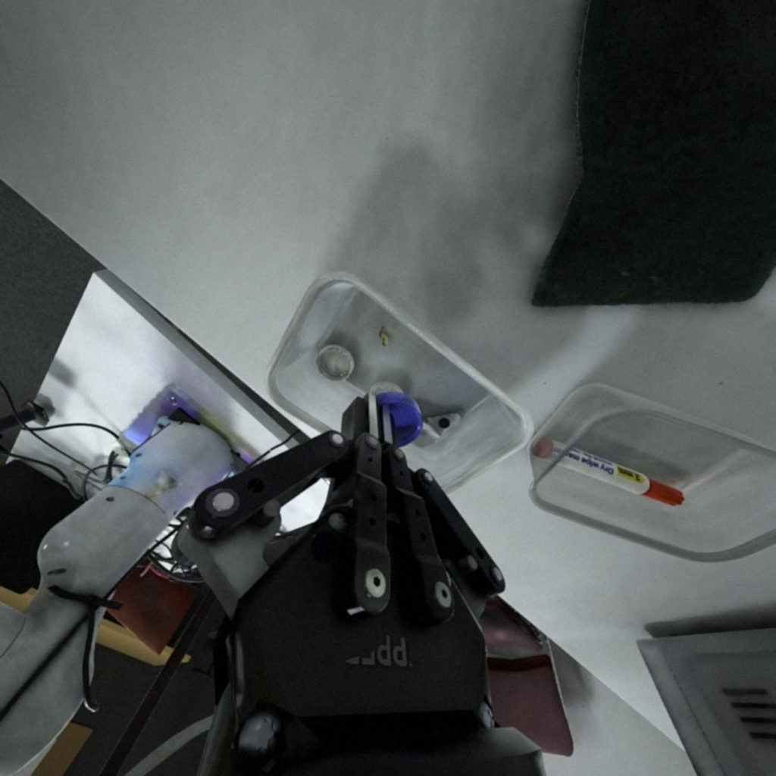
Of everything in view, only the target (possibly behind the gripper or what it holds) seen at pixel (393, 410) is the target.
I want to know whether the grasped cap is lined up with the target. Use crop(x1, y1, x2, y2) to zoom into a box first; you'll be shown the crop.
crop(150, 130, 580, 560)
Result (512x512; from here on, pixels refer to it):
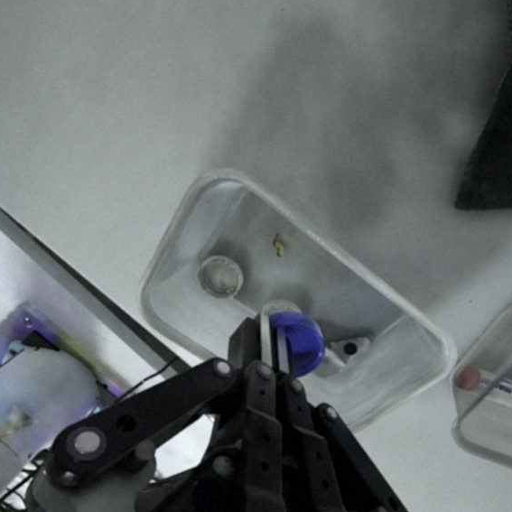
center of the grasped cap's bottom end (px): [285, 339]
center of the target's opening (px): [289, 333]
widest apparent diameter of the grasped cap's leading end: 72 px
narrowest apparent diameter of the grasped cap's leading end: 53 px
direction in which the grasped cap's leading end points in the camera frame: [-0.07, -0.58, 0.81]
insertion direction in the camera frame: [0.16, -0.52, 0.84]
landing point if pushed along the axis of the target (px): [287, 331]
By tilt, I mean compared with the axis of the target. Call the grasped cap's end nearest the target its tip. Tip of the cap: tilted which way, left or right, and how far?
14° to the left
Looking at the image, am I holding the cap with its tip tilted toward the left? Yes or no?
Yes
